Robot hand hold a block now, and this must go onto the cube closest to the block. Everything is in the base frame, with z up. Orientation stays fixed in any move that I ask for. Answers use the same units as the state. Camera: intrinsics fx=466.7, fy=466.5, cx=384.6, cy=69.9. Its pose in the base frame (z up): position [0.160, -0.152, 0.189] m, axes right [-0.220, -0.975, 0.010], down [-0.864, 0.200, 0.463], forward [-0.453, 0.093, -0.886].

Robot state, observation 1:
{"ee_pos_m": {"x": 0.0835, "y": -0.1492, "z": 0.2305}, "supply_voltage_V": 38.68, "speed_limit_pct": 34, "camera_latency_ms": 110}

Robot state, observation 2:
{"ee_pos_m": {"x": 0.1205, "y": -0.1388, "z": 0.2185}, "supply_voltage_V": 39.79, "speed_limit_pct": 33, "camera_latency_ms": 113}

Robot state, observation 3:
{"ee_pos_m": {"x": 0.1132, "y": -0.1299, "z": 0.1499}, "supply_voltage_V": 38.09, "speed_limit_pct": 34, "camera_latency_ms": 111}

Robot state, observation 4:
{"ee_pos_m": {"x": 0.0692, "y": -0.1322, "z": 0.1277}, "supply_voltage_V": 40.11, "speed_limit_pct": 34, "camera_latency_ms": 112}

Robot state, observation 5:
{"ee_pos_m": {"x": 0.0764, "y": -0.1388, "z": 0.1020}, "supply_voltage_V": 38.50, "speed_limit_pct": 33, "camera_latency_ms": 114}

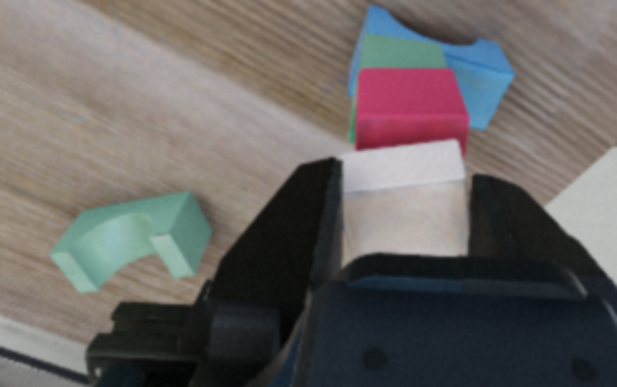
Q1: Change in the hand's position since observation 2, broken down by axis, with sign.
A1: {"x": -0.0441, "y": 0.0000, "z": -0.1165}
